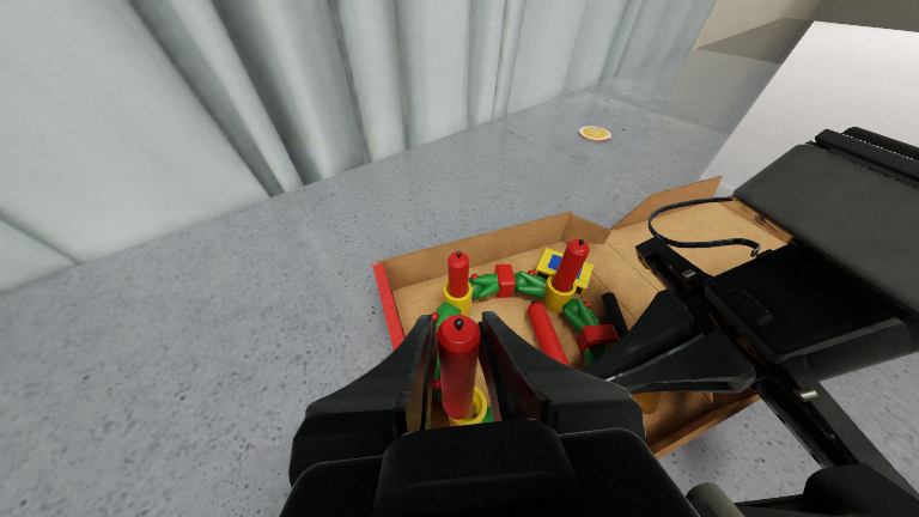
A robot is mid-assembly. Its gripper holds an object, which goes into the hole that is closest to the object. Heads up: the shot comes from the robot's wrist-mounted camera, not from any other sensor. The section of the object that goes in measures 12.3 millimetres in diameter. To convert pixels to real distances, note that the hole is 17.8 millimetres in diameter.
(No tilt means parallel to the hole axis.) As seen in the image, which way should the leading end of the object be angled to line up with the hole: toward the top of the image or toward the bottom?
top
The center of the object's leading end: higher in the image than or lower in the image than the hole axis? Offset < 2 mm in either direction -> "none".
Lower
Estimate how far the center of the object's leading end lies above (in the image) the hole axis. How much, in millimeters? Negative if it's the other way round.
-7.0
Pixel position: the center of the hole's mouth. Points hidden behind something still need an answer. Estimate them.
(467,404)
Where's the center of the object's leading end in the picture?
(457,408)
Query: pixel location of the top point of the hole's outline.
(467,388)
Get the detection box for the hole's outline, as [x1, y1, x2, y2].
[452, 388, 482, 421]
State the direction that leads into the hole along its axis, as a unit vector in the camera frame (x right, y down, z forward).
[-0.01, 0.68, 0.74]
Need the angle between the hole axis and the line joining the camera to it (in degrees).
16°
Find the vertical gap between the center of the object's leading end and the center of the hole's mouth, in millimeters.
16.6 mm
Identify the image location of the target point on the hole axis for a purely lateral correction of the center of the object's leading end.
(468,395)
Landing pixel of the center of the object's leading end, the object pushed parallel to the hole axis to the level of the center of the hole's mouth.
(457,416)
